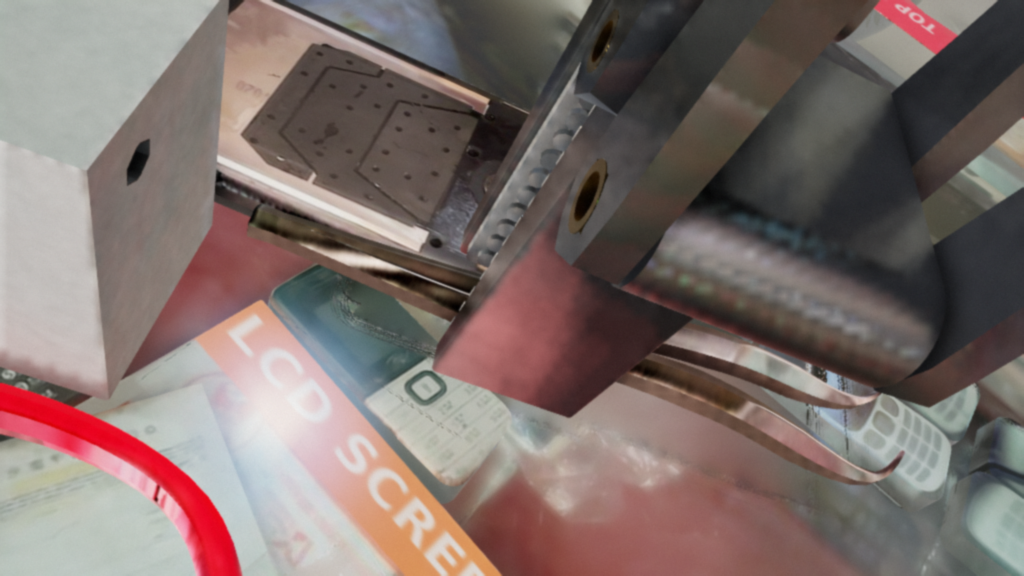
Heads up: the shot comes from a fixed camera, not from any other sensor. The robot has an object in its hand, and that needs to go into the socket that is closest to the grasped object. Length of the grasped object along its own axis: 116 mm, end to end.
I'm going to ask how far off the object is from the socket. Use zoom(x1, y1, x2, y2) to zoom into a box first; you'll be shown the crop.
zoom(10, 50, 440, 480)
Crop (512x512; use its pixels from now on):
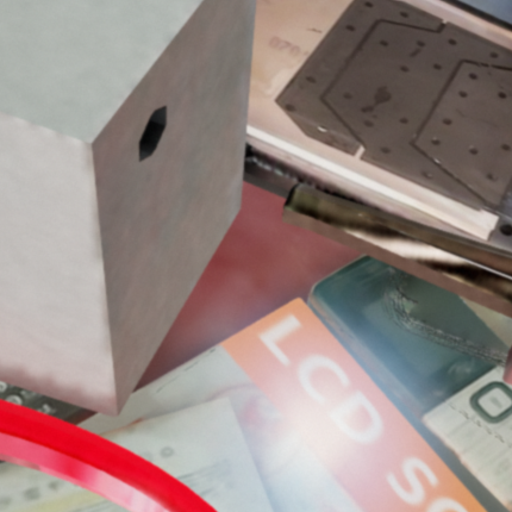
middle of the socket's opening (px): [153, 133]
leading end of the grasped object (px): [288, 201]
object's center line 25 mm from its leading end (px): [474, 266]
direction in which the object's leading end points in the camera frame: [-0.93, -0.33, -0.15]
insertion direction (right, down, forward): [-0.93, -0.34, -0.14]
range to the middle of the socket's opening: 14.1 cm
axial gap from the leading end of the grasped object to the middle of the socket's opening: 19.8 mm
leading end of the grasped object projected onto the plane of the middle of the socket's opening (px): [134, 145]
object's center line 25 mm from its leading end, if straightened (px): [473, 267]
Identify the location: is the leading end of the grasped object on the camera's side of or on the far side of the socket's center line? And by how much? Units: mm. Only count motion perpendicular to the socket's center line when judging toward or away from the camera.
camera's side, 4.8 mm
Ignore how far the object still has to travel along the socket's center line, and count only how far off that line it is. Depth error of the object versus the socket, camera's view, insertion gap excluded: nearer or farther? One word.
nearer
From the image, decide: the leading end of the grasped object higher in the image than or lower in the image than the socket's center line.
lower
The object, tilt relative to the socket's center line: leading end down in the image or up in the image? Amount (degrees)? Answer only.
0°
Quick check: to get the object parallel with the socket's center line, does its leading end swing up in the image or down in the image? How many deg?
0°
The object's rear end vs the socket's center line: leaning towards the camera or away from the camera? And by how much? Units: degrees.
away, 1°
